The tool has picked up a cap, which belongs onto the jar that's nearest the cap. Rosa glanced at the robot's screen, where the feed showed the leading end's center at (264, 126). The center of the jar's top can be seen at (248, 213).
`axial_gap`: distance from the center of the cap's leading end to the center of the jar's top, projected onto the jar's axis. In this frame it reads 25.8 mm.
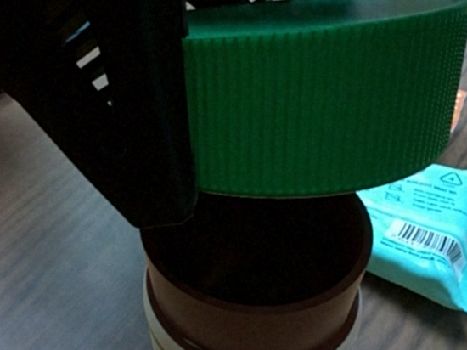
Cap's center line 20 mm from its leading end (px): (265, 33)
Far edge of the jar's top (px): (253, 146)
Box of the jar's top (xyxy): [140, 146, 373, 313]
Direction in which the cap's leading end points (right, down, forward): [0.10, 0.91, 0.41]
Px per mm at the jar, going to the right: 3.9
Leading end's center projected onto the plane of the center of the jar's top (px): (258, 207)
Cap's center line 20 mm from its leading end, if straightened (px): (269, 40)
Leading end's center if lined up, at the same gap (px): (252, 132)
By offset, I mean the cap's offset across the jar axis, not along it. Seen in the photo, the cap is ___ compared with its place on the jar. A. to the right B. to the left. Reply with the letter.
A
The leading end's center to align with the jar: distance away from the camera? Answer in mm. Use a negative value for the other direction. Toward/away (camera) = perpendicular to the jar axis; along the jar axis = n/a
-2.5
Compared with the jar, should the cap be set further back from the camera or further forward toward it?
Further forward
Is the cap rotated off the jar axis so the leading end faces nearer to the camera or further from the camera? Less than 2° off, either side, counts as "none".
Nearer
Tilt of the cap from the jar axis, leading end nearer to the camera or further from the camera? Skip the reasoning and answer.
Nearer
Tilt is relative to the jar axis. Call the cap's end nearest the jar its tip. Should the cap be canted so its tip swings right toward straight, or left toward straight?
Left
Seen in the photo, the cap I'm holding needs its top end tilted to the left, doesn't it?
No
